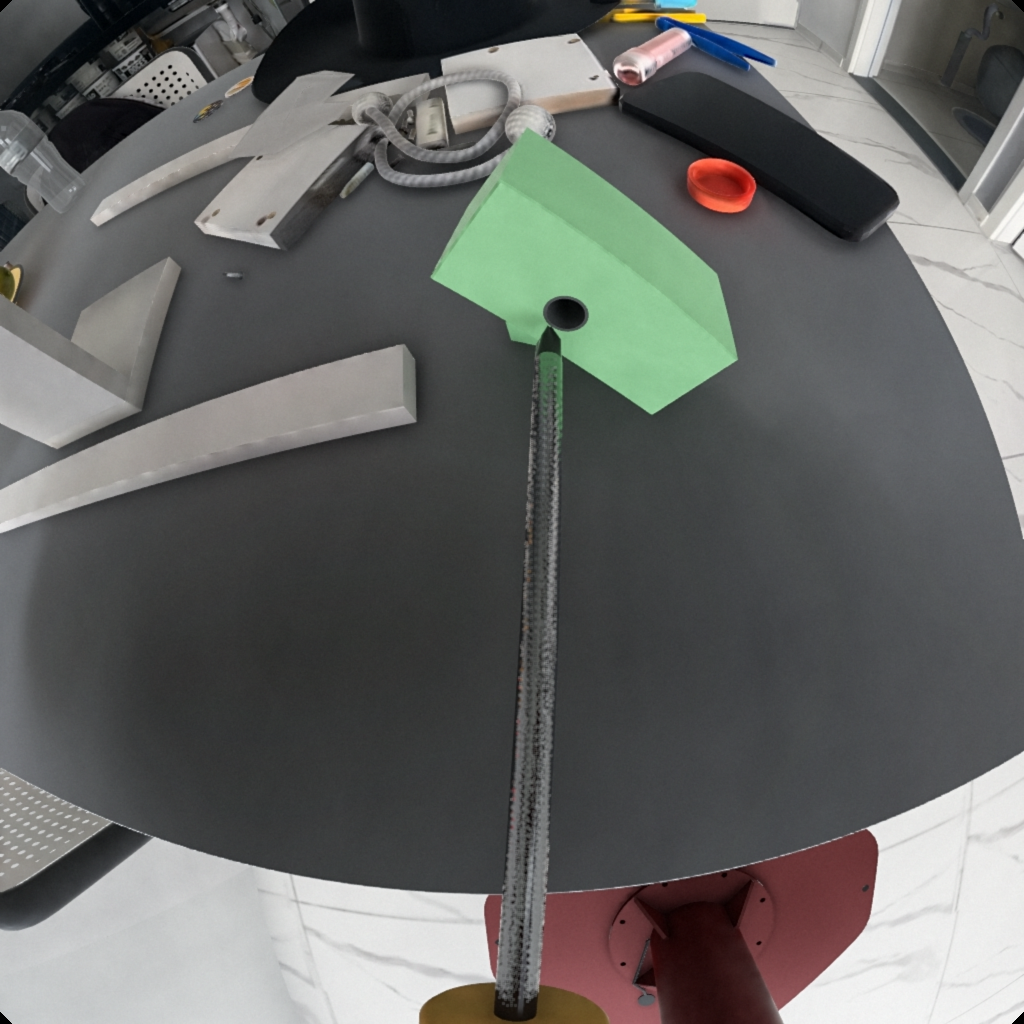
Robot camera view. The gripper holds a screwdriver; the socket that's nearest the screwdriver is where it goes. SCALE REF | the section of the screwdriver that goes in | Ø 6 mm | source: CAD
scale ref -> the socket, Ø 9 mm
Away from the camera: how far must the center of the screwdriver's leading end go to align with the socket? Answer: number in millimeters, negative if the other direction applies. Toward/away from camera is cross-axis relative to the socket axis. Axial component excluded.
-2.7
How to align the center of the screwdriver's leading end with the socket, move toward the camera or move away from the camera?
toward
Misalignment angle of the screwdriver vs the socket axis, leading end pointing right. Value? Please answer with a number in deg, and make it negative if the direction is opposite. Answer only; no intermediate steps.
-5.3
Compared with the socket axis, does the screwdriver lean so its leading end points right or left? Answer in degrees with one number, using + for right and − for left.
-5.3
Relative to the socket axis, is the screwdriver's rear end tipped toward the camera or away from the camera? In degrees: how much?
toward, 0.9 deg
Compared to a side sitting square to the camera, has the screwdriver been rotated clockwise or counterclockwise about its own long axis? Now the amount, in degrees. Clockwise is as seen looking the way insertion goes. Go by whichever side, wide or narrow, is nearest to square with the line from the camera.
clockwise, 23.1 deg
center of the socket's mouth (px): (565, 314)
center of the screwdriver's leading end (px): (548, 327)
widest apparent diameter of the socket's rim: 39 px
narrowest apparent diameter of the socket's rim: 30 px
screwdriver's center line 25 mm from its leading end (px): (546, 406)
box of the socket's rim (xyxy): [546, 298, 585, 329]
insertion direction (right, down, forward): [0.16, -0.86, 0.48]
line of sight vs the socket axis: 37.3 deg
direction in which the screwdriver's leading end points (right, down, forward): [0.06, -0.86, 0.50]
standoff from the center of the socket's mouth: 2.7 mm
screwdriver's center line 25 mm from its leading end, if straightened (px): (535, 406)
